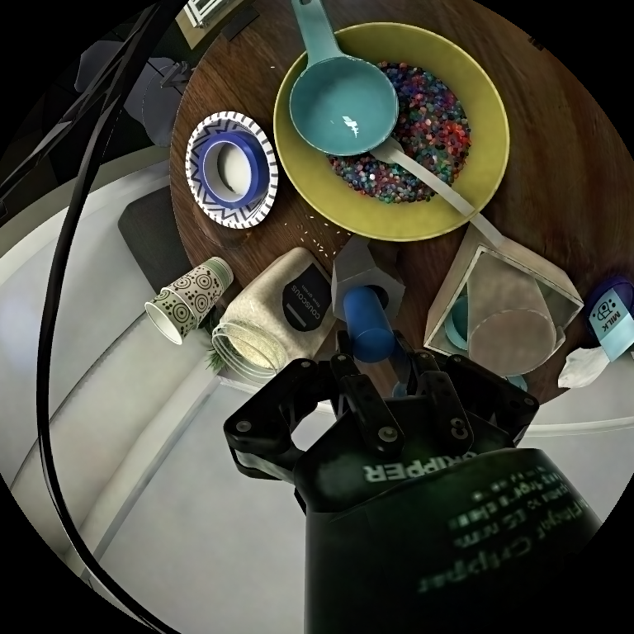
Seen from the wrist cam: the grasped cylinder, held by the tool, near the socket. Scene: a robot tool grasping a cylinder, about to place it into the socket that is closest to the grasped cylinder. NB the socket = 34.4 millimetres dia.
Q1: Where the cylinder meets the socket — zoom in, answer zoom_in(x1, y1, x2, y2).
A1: zoom_in(310, 280, 430, 400)
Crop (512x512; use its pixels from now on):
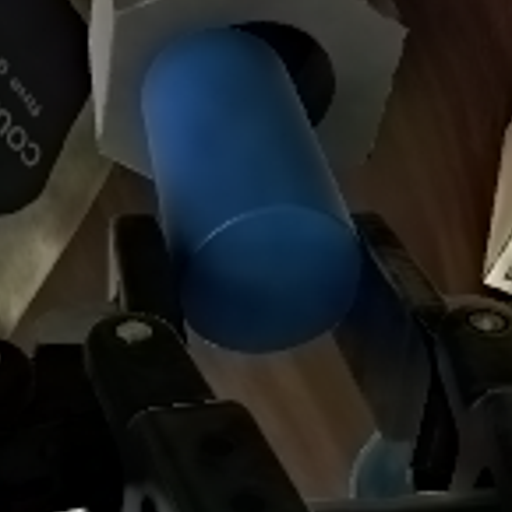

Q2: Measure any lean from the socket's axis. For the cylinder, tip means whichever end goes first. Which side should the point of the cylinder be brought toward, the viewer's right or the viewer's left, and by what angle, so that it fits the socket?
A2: The viewer's right, 2°
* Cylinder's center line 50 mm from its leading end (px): (262, 248)

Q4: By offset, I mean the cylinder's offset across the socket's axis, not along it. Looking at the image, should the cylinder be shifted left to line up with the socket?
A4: No
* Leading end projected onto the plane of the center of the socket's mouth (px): (213, 87)

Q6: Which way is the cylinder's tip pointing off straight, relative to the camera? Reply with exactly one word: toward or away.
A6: away

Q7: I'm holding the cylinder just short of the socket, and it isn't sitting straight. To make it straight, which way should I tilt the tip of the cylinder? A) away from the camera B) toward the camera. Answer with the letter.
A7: B
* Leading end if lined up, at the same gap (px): (253, 98)
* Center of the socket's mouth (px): (252, 93)

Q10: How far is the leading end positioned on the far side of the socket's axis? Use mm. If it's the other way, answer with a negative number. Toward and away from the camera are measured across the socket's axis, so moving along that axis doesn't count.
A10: -4.0

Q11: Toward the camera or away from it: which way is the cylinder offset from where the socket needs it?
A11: Toward
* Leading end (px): (215, 93)
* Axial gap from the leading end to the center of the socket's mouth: 1.9 mm
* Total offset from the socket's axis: 8.2 mm
